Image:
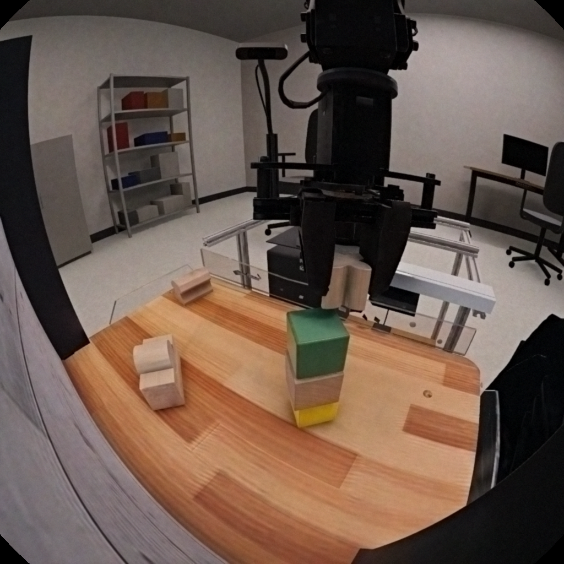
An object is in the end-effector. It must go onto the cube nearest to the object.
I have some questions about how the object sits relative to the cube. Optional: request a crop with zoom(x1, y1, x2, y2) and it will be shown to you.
zoom(250, 230, 430, 410)
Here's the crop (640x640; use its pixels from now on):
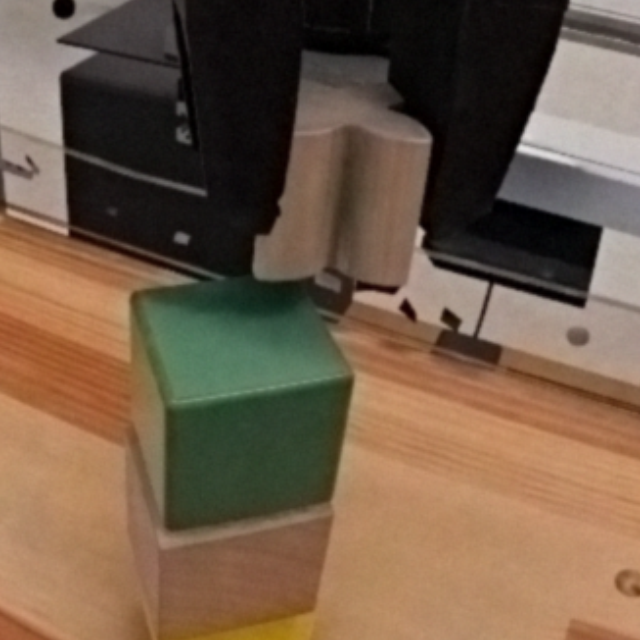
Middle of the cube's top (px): [237, 329]
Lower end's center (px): [326, 246]
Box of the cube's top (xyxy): [127, 265, 359, 406]
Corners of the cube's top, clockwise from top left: [127, 288], [294, 265], [359, 374], [166, 406]
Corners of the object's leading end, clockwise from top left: [249, 208], [388, 215], [412, 289], [253, 281]
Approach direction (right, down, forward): [0.03, 0.88, 0.48]
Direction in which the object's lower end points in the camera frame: [0.00, 0.90, 0.44]
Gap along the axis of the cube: 6.6 mm
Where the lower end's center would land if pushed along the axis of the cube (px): [322, 279]

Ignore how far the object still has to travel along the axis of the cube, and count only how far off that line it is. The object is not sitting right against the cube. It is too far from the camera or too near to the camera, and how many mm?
Too far from the camera, by 15.3 mm.

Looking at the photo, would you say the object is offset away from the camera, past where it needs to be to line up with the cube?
Yes

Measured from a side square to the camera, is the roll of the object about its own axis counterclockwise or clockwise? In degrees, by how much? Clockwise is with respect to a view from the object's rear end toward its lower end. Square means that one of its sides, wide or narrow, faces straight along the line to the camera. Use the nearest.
Counterclockwise, 9°

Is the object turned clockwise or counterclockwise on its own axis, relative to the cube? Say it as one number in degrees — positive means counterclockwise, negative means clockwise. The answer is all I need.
-16

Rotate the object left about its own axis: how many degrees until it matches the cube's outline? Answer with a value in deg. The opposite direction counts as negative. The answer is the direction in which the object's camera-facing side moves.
-16

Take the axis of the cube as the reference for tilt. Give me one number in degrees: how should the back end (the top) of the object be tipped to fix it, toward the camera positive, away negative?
+3°

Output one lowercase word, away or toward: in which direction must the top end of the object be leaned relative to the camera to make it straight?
toward

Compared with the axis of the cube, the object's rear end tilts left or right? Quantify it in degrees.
Right, 1°

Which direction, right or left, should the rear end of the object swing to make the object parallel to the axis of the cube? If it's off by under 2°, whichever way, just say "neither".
neither
